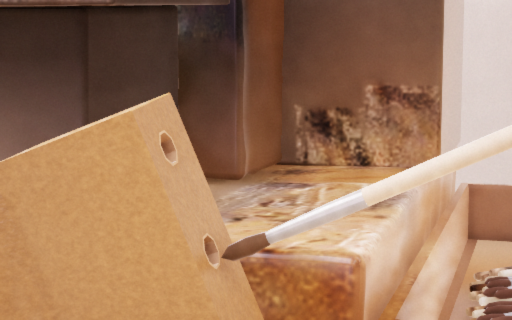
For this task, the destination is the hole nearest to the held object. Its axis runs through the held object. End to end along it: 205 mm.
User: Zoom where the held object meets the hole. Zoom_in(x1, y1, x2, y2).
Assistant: zoom_in(190, 220, 290, 320)
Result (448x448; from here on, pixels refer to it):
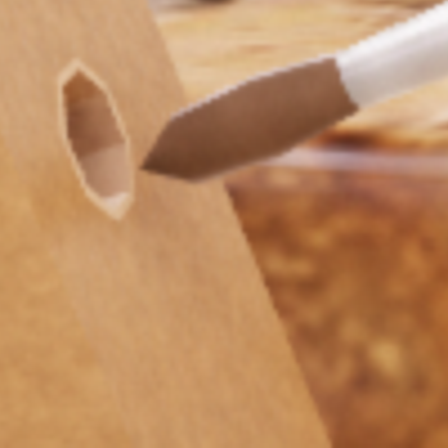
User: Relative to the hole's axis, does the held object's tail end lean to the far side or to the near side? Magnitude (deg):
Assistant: 0°
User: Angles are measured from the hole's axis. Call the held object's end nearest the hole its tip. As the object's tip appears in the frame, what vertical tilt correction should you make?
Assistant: Tip tilted up
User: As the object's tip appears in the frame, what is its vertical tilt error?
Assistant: Tip tilted down
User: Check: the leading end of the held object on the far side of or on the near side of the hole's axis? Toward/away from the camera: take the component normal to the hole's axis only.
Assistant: Far side
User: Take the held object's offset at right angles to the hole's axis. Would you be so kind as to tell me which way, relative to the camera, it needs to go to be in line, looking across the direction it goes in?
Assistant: Toward the camera
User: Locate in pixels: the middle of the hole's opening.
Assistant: x=96, y=139
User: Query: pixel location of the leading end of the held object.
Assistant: x=138, y=169
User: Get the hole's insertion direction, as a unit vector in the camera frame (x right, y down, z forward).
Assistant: [-0.90, 0.32, 0.30]
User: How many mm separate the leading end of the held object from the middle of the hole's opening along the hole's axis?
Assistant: 1.2 mm
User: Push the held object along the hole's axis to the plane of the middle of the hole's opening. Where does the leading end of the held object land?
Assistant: x=124, y=174
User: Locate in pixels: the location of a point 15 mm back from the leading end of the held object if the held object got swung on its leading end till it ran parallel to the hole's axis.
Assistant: x=320, y=110
